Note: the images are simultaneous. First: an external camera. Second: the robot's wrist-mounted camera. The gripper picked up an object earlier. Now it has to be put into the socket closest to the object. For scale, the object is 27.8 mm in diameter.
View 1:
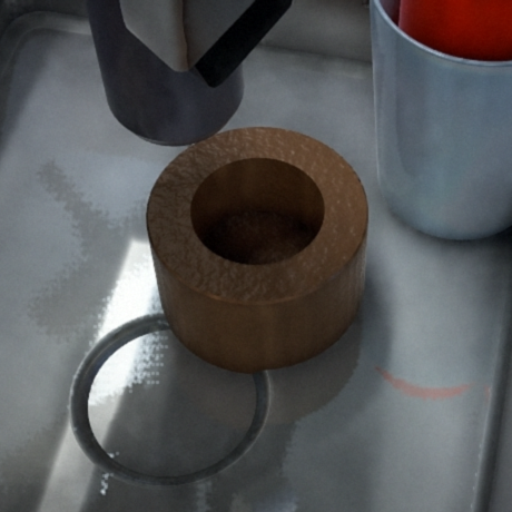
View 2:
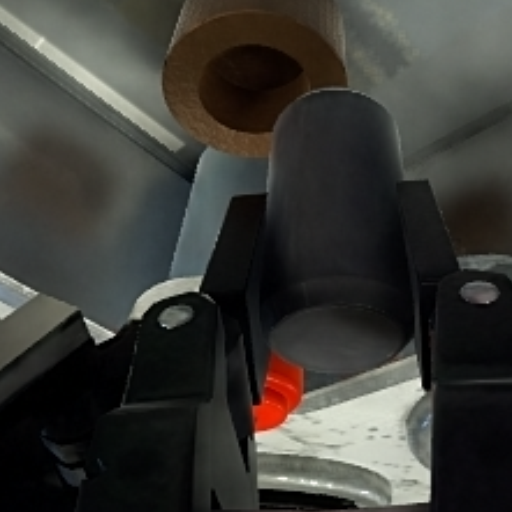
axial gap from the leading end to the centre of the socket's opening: 2.02 cm

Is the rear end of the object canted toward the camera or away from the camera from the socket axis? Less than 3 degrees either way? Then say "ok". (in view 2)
ok

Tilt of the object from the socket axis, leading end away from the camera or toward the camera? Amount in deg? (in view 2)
away, 1 degree
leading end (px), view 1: (177, 100)
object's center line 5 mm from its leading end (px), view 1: (175, 84)

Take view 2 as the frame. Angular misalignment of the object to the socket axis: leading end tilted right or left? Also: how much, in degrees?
right, 1 degree

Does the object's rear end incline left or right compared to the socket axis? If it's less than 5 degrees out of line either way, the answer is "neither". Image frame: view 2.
neither
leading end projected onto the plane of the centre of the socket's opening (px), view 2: (332, 76)
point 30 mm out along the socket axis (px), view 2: (244, 175)
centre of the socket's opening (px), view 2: (253, 91)
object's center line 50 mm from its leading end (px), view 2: (337, 320)

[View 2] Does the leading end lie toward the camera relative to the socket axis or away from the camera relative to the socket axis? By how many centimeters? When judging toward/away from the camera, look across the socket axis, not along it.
toward, 0.56 cm

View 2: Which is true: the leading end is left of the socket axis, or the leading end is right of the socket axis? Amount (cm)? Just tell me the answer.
right, 1.95 cm

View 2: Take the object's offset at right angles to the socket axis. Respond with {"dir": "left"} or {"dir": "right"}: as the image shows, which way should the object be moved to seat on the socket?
{"dir": "left"}
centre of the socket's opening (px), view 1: (257, 209)
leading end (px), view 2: (335, 129)
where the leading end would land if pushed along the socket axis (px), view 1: (185, 163)
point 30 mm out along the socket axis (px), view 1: (251, 115)

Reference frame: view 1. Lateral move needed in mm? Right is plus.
14.3 mm
